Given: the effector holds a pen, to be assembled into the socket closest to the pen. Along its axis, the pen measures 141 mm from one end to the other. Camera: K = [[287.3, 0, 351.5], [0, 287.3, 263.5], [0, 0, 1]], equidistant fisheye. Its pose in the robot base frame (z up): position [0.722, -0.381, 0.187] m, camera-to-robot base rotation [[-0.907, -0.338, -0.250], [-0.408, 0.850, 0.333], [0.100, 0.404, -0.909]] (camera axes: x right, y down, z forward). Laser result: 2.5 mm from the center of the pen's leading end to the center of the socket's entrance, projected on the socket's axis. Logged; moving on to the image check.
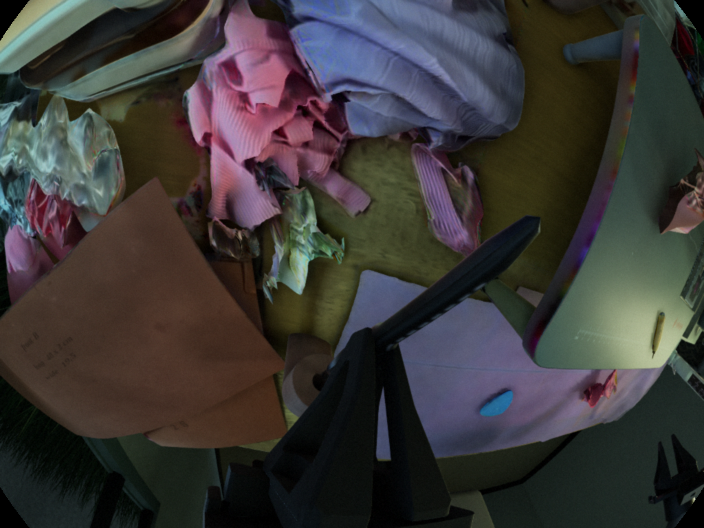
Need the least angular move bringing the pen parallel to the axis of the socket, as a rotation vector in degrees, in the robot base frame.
[3, 1, 3]
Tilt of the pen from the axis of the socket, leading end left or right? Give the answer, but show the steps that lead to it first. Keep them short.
Leading end at x=326, y=375
50 mm back along its center line: x=368, y=348
If it were straight, that would be at x=363, y=341
The difference has a component of 5.3 px right
At about 1.99 px/mm, that's 5.3 / 1.99 = 2.7 mm
Its tail end leans asin(2.7 / 50) = 3° that way, so its leading end points left
Answer: Left
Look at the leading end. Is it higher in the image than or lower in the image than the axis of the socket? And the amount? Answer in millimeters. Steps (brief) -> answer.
Leading end at x=326, y=375, socket at x=323, y=381
Gap along the axis ≈ 2.5 mm
Pushed straight in, it lands at x=324, y=376
Its miss has a component of 5.9 px up in the image
Scale that way ≈ 1.54 px/mm
Offset = 5.9 / 1.54 = 3.8 mm
Answer: 3.8 mm higher
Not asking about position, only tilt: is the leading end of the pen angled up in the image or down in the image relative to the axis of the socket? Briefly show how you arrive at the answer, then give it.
Leading end at x=326, y=375
50 mm back along its center line: x=368, y=348
If it were straight, that would be at x=363, y=341
The difference has a component of 5.2 px down in the image
At about 1.95 px/mm, that's 5.2 / 1.95 = 2.7 mm
Its tail end leans asin(2.7 / 50) = 3° that way, so its leading end points up in the image
Answer: Up
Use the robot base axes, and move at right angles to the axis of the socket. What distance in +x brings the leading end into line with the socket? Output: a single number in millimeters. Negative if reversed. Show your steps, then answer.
Move right ≈ -1.0 mm, along [-1.00, -0.03, -0.08]
Move down in the image ≈ 3.8 mm, along [-0.08, 0.41, 0.91]
x: -1.0 × -1.0 + 3.8 × -0.08 = 0.7 mm
Answer: +0.7
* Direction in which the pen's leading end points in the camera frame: [-0.46, 0.55, 0.69]
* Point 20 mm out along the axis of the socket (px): x=335, y=371
